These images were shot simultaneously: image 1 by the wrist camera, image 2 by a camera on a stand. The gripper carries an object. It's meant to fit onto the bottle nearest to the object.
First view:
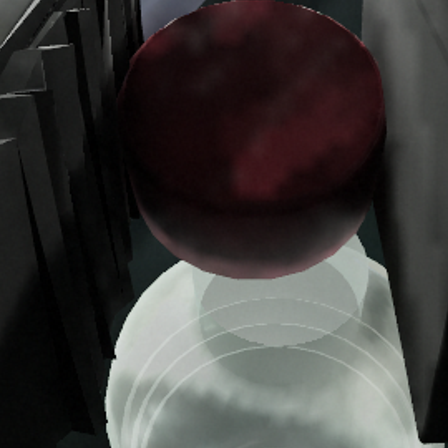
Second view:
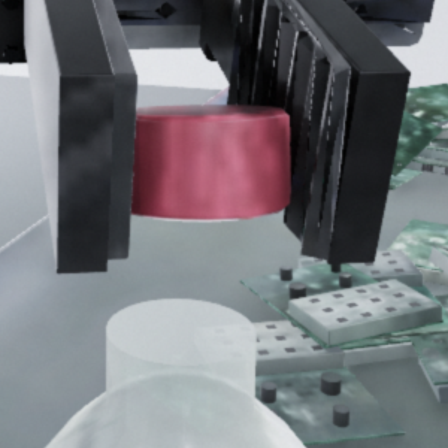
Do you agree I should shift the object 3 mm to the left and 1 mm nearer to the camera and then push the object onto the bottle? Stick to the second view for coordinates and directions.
Not yet. Swing the object's top 7.9° nearer to the camera, pivoting on its leading end. Then make that move, and push it straight on.
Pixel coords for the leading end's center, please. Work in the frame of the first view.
(254, 173)
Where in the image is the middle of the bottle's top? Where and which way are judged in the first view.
(280, 266)
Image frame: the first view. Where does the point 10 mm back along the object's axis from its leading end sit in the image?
(252, 117)
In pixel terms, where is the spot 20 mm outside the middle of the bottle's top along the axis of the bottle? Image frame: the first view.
(281, 160)
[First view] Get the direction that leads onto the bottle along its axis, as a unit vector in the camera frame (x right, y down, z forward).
[0.01, 0.66, 0.76]
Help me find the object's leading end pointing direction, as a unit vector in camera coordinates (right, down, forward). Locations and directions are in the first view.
[0.00, 0.54, 0.84]
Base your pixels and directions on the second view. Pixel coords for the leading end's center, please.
(201, 206)
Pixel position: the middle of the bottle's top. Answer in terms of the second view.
(180, 329)
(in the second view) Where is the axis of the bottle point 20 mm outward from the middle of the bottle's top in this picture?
(182, 197)
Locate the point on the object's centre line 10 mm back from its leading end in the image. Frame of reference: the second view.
(200, 137)
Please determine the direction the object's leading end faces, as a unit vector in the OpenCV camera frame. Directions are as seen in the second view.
[0.02, 1.00, 0.03]
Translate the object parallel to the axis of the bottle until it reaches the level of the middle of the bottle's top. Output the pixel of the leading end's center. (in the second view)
(199, 326)
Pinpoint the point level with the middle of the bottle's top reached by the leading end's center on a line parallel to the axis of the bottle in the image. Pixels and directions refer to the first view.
(257, 270)
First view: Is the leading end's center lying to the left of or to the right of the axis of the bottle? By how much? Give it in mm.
left, 3 mm
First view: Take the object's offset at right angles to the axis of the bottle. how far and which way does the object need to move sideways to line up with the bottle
3 mm right
